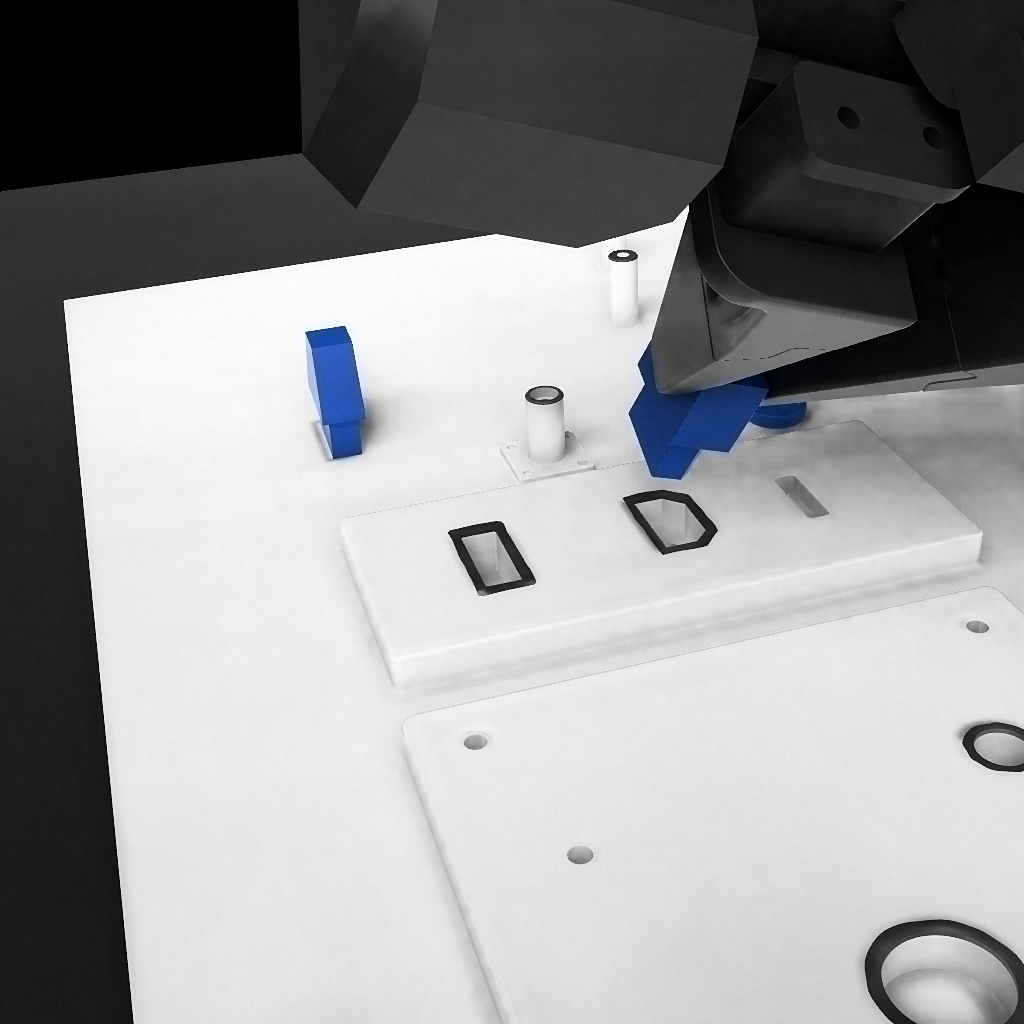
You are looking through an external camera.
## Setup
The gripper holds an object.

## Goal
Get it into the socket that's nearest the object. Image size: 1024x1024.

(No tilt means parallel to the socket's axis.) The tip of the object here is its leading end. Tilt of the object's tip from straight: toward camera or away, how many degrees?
Away, 11°
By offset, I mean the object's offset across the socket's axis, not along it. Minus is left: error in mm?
-2.7 mm
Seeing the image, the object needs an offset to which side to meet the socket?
The right
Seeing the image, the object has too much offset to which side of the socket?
The left
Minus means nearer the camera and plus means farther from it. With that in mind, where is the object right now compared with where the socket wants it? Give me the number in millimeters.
-8.6 mm
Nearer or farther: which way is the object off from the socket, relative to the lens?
Nearer
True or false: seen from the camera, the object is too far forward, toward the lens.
True
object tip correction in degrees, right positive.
24
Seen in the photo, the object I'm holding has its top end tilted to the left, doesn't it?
No
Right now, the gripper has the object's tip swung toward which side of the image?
Left
